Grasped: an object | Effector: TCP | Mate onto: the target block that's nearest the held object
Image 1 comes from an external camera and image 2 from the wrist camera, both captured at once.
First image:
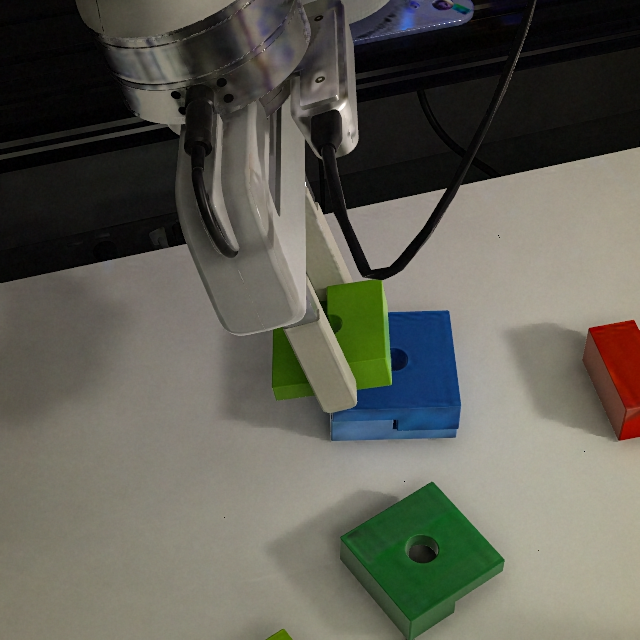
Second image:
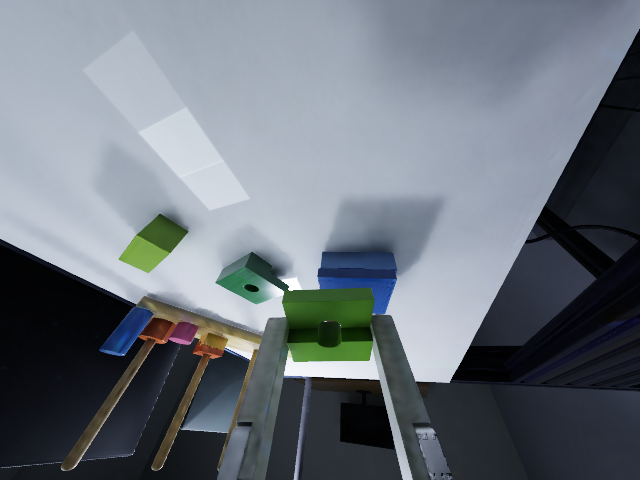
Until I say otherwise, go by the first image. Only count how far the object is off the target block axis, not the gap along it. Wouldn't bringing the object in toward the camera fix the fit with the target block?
No

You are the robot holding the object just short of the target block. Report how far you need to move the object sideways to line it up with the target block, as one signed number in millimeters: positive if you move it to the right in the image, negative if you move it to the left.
+32 mm

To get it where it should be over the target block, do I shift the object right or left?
right

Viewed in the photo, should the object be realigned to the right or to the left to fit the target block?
Right

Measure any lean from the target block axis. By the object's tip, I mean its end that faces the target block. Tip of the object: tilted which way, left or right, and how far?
11° to the right

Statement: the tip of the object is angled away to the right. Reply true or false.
true

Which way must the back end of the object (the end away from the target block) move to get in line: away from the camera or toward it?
Toward it

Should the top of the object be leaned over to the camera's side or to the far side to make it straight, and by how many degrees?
To the camera's side, 5 degrees.

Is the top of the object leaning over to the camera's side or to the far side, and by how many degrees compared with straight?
To the far side, 5 degrees.
